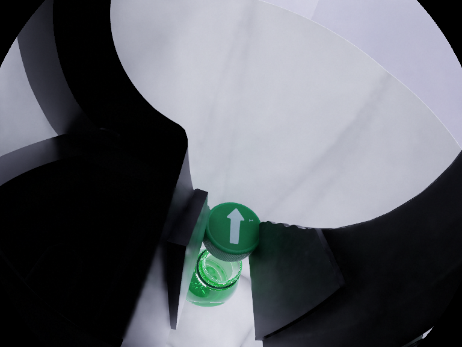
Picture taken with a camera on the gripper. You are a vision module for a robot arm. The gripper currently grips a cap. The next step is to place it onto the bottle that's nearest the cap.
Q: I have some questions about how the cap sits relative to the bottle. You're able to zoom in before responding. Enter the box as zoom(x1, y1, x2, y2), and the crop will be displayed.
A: zoom(170, 170, 300, 300)
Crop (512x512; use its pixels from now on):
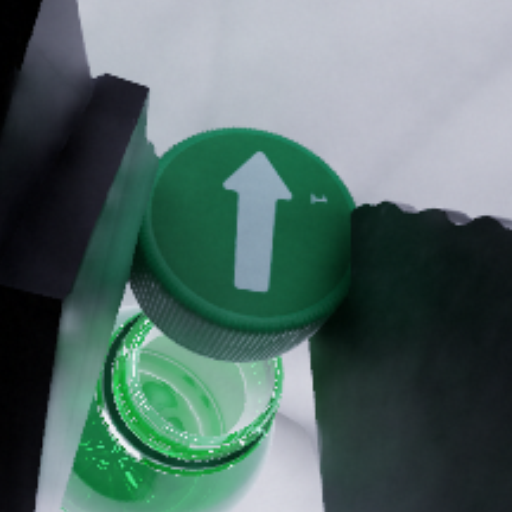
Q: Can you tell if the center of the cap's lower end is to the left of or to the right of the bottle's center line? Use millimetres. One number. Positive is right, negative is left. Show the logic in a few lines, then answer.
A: Leading end at (233, 260), bottle at (208, 369)
Gap along the axis ≈ 18.8 mm
Pushed straight on, it lands at (204, 301)
Its miss has a component of 5.3 px left
Scale that way ≈ 6.23 px/mm
Offset = 5.3 / 6.23 = 0.9 mm
So: -0.9
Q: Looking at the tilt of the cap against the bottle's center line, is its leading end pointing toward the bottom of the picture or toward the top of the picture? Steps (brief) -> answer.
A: Leading end at (233, 260)
10 mm back along its center line: (250, 228)
If it were straight, that would be at (253, 233)
The difference has a component of 4.4 px toward the top of the picture
At about 7.17 px/mm, that's 4.4 / 7.17 = 0.6 mm
Its tail end leans asin(0.6 / 10) = 3° that way, so its leading end points toward the bottom of the picture
So: Down
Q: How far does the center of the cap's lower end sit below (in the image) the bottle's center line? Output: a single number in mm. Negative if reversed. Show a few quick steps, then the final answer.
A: Leading end at (233, 260), bottle at (208, 369)
Gap along the axis ≈ 18.8 mm
Pushed straight on, it lands at (204, 301)
Its miss has a component of 67.9 px toward the top of the picture
Scale that way ≈ 5.92 px/mm
Offset = 67.9 / 5.92 = 11.5 mm
So: -11.5
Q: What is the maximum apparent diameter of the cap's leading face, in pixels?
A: 216 px
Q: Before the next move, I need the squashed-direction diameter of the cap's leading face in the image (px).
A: 187 px
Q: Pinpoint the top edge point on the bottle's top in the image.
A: (209, 295)
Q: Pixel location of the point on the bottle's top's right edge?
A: (285, 373)
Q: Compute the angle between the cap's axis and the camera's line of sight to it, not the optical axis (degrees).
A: 28 degrees
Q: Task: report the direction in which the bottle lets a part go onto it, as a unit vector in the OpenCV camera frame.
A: [-0.25, 0.65, 0.72]
